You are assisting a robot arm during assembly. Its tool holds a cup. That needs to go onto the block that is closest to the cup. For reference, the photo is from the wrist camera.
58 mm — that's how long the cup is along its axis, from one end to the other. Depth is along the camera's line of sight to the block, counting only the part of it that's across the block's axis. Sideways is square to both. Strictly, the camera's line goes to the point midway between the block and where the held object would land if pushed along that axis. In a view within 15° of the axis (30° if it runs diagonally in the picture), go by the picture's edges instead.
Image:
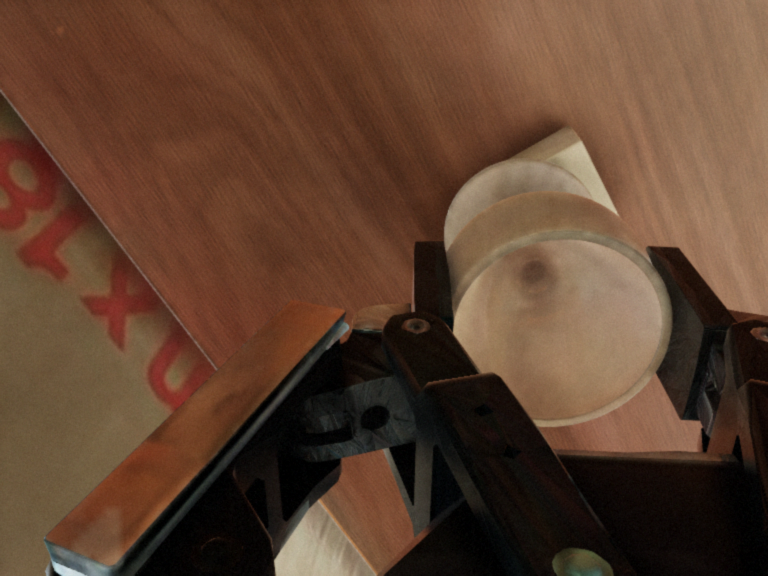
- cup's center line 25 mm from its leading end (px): (533, 268)
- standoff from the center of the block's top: 3.6 mm
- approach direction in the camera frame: [-0.01, -0.49, 0.87]
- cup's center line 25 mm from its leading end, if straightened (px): (537, 273)
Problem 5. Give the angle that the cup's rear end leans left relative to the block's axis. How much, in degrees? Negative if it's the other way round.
+1
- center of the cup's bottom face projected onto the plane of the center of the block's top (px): (517, 224)
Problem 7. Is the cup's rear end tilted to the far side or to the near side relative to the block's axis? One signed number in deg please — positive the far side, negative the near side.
-4
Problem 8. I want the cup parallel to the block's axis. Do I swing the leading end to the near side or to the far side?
near side
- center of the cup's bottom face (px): (519, 230)
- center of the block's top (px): (555, 210)
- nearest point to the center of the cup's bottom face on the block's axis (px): (558, 215)
